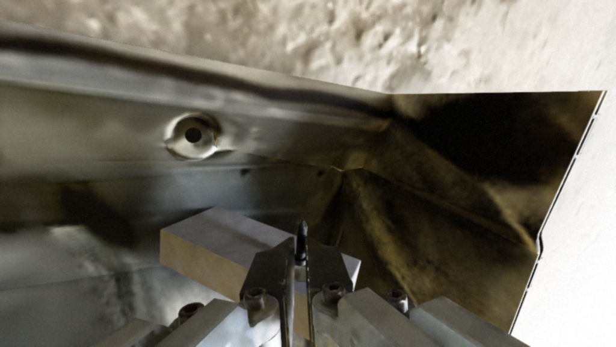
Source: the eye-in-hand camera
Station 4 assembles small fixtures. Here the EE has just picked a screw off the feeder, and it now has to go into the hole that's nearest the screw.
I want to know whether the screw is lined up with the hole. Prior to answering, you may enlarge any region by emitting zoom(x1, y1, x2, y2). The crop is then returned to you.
zoom(240, 210, 340, 310)
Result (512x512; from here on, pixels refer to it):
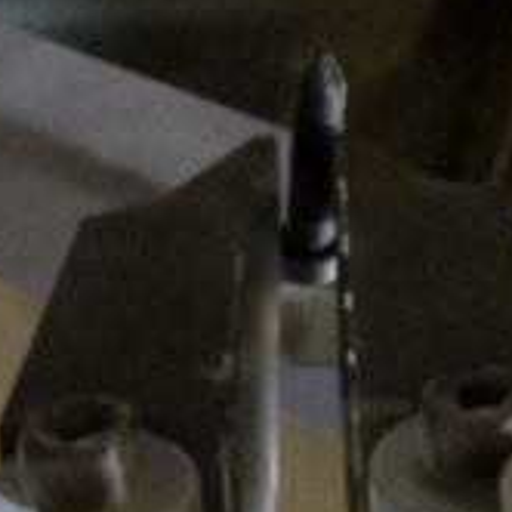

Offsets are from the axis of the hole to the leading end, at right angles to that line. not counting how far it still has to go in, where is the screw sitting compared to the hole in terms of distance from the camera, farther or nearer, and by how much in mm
farther, 6.6 mm

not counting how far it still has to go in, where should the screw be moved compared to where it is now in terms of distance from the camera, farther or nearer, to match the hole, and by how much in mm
nearer, 6.6 mm

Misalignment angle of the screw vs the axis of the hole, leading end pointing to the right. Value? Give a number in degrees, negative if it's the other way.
6

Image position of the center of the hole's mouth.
[307, 320]

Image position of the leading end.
[307, 264]

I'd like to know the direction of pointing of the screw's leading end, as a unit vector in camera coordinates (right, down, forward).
[-0.07, 0.96, 0.28]

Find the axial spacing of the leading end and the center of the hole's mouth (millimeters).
1.2

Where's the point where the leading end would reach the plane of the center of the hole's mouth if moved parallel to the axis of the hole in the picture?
[305, 275]

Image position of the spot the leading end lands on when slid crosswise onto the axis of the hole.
[309, 308]

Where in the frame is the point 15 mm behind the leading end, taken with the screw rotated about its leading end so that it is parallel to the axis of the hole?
[332, 123]
